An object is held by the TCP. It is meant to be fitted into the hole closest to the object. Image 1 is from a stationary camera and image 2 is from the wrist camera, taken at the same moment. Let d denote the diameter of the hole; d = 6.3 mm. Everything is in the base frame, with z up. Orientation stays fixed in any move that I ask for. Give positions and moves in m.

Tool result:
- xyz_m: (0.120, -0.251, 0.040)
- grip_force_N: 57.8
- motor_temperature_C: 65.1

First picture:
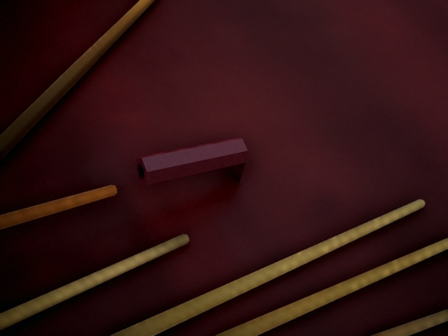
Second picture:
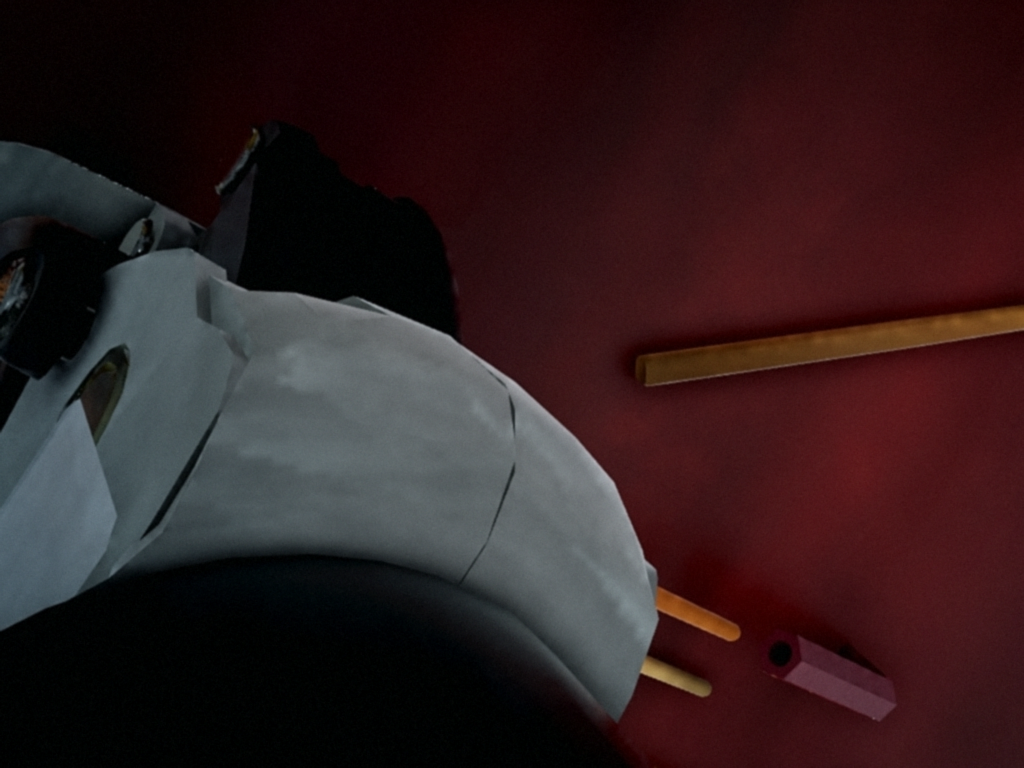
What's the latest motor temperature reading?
65.1 C

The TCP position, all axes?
(0.120, -0.251, 0.040)
